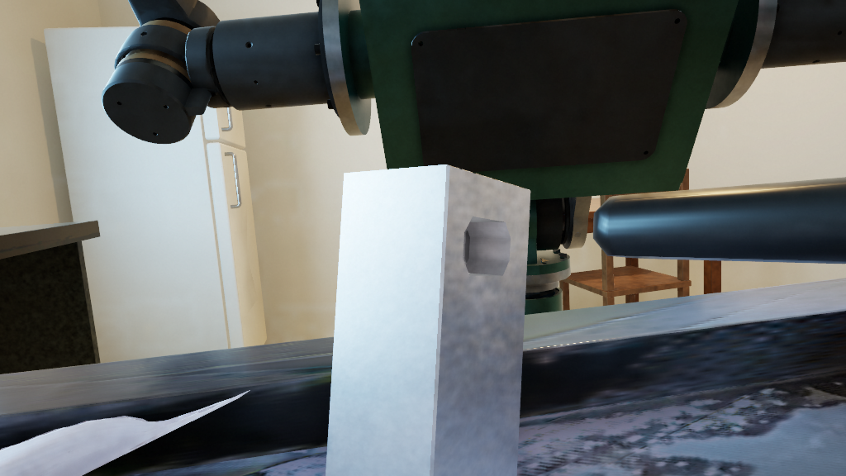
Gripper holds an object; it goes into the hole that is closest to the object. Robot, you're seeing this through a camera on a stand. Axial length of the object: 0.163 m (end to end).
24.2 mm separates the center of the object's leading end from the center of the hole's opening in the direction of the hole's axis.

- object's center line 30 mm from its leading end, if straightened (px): (805, 231)
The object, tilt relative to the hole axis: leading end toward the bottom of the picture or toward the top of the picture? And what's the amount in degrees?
down, 1.5°
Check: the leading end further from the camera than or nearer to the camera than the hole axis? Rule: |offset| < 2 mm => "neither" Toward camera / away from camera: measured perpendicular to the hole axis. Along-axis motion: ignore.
further
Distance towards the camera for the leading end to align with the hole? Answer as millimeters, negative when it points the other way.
3
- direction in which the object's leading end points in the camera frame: [-0.58, 0.01, 0.81]
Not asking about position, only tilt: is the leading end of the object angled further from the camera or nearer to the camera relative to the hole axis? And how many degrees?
further, 16.1°
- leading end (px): (607, 229)
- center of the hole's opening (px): (488, 247)
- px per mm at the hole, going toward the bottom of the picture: 4.6
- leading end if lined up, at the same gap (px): (601, 251)
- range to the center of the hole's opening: 10.8 cm
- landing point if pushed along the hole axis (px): (497, 227)
